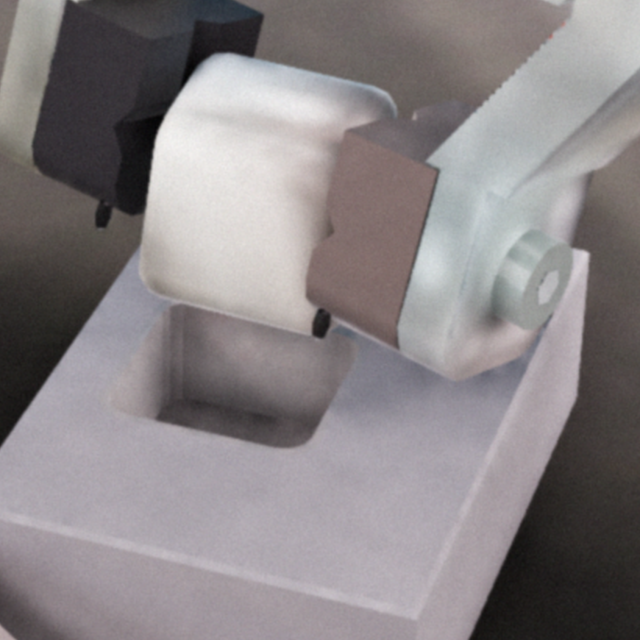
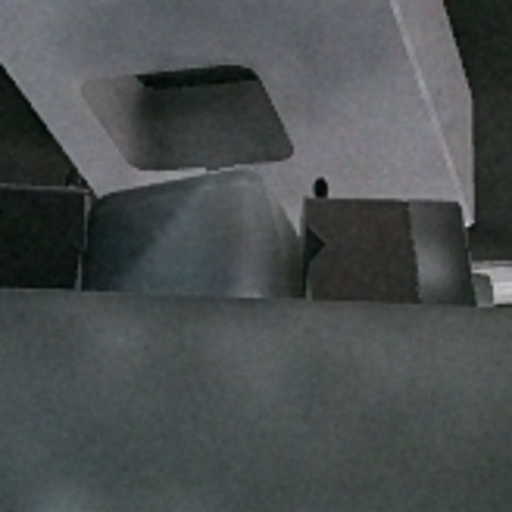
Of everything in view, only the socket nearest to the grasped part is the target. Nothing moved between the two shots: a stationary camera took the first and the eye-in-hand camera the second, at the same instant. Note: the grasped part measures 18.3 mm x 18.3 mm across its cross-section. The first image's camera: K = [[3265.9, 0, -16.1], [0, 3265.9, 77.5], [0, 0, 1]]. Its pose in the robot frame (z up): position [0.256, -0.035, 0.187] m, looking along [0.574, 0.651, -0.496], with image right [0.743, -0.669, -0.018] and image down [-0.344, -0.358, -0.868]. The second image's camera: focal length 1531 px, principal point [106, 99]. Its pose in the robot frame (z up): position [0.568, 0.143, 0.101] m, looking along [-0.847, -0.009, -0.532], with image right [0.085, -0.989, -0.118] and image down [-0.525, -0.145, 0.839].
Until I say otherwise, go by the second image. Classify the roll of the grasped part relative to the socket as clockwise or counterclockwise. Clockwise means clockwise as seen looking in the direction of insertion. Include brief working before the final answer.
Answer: Across its leading end, its midline runs from [119, 230] to [284, 199]
Matched to the socket, that would run from [117, 227] to [286, 202]
So it's rolled about 4° counterclockwise
Answer: Counterclockwise
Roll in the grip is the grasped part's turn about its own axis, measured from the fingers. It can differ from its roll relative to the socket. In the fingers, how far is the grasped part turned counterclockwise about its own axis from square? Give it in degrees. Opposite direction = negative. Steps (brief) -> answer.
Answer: Across its leading end, its midline runs from [119, 230] to [284, 199]
Square in the fingers, that would run from [112, 212] to [289, 219]
So it's rolled about 22° counterclockwise
Answer: 22
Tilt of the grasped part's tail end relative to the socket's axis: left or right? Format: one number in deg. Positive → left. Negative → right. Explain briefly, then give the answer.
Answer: Leading end at [200, 215]
10 mm back along its center line: [197, 301]
If it were straight, that would be at [191, 305]
The difference has a component of 5.4 px right
At about 10.4 px/mm, that's 5.4 / 10.4 = 0.5 mm
Its tail end leans asin(0.5 / 10) = 3° that way, so its leading end points left
Answer: -3
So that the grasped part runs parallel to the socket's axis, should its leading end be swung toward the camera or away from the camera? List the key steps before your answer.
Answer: Leading end at [200, 215]
10 mm back along its center line: [197, 301]
If it were straight, that would be at [191, 305]
The difference has a component of 4.7 px toward the camera
At about 4.38 px/mm, that's 4.7 / 4.38 = 1.1 mm
Its tail end leans asin(1.1 / 10) = 6° that way, so its leading end points away from the camera
Answer: Toward
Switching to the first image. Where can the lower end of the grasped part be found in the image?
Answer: [254, 282]
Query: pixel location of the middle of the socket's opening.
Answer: [234, 373]
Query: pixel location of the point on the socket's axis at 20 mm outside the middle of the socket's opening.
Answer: [239, 184]
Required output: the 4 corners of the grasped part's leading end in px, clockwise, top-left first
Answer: [183, 216], [372, 262], [330, 352], [132, 301]
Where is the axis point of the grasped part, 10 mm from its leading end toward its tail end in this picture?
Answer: [269, 183]
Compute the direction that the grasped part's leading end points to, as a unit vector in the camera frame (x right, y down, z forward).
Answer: [-0.09, 0.88, 0.46]
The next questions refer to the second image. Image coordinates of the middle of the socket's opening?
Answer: [189, 121]
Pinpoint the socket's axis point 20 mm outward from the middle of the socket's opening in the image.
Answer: [170, 295]
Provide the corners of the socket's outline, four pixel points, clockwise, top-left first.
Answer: [72, 81], [252, 62], [300, 160], [134, 173]
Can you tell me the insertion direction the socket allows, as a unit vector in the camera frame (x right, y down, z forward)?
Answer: [0.12, -0.84, 0.53]
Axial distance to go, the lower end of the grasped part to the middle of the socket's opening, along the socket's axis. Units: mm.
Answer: 10.8 mm
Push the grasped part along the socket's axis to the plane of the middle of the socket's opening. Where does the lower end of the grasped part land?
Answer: [209, 124]
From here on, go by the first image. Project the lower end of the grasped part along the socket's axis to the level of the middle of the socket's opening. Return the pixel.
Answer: [252, 382]
